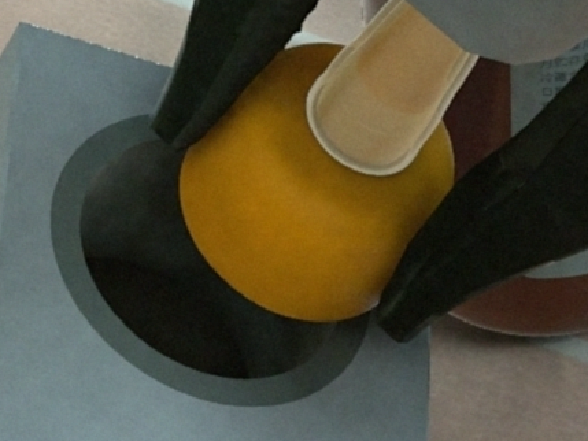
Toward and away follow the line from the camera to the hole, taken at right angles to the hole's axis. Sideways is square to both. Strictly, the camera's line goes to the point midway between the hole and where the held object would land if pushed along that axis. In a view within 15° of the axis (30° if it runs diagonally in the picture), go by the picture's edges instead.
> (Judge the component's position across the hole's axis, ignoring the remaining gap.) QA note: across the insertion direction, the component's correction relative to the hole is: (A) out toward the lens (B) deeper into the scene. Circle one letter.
A
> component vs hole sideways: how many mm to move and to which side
5.1 mm, left
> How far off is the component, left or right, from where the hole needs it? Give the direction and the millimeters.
5.1 mm right
